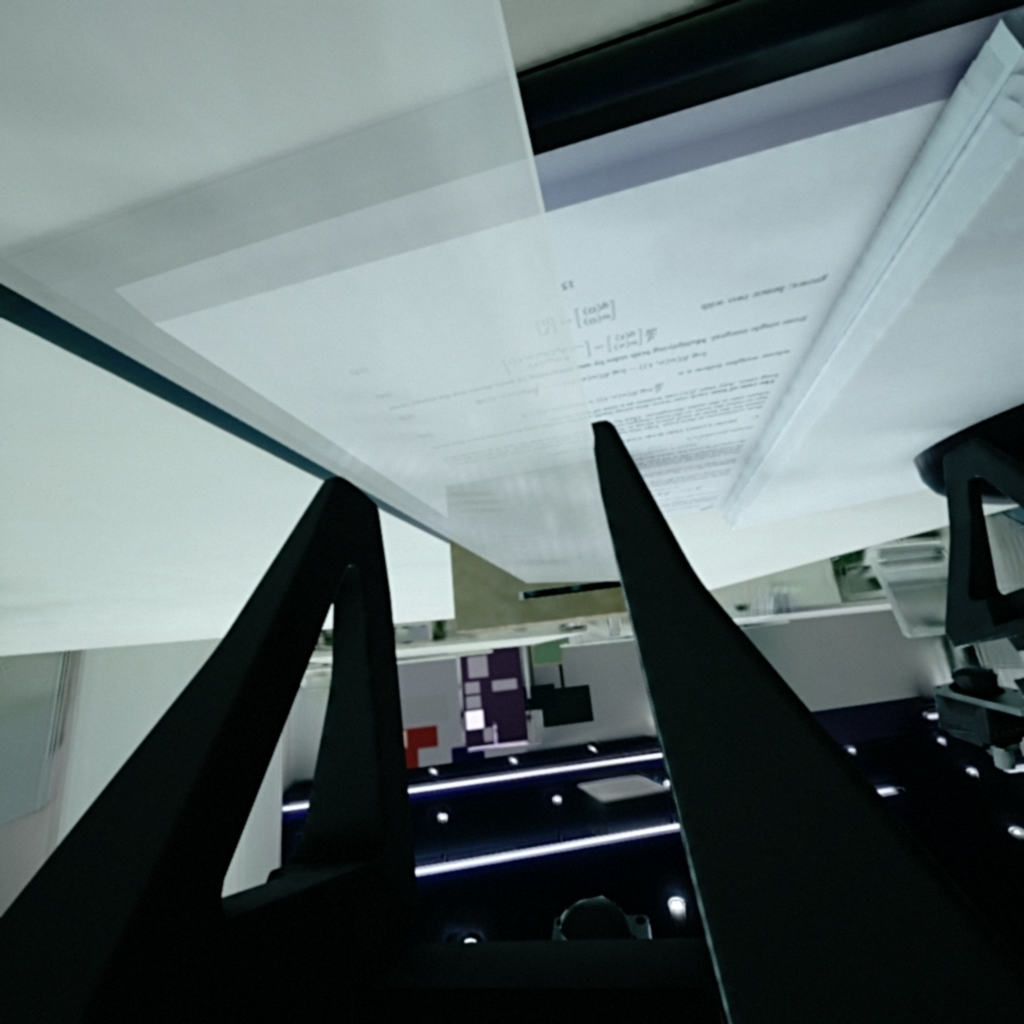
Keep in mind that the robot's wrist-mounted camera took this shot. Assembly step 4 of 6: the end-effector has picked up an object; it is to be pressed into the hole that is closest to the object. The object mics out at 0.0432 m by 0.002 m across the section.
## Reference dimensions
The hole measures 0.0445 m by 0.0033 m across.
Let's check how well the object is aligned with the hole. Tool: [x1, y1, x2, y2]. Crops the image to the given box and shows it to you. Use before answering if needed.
[470, 450, 740, 720]
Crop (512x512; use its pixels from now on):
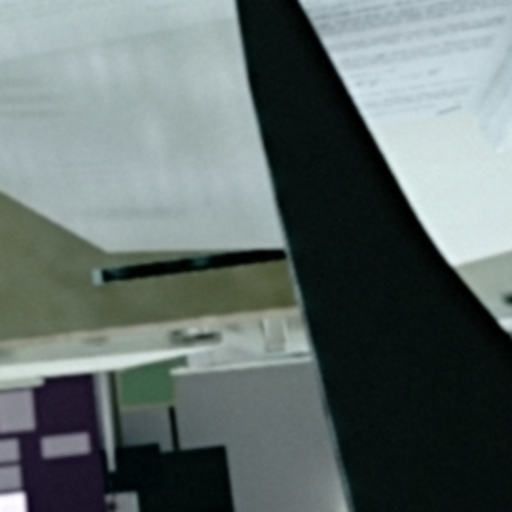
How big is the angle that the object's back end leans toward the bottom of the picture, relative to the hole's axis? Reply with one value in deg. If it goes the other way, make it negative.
0
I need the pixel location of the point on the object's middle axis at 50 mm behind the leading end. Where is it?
(165, 212)
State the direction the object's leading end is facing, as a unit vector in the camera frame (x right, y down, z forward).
[0.23, 0.25, 0.94]
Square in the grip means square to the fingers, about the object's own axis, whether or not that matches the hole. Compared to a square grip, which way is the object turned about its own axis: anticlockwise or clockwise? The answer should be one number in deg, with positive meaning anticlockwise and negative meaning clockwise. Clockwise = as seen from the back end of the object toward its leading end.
-7
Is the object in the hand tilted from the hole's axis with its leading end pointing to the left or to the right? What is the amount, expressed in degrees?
Left, 1 degree
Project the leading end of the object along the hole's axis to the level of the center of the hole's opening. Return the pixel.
(199, 246)
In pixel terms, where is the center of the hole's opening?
(192, 264)
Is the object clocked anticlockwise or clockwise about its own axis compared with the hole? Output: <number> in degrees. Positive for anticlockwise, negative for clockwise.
-6
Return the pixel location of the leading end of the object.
(197, 245)
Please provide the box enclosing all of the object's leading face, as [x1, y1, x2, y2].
[107, 239, 291, 251]
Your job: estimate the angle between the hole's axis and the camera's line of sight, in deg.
10 degrees
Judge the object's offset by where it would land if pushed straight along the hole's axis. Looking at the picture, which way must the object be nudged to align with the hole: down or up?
Down
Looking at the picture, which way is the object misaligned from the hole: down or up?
Up
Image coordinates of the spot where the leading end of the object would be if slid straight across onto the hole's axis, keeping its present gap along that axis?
(190, 263)
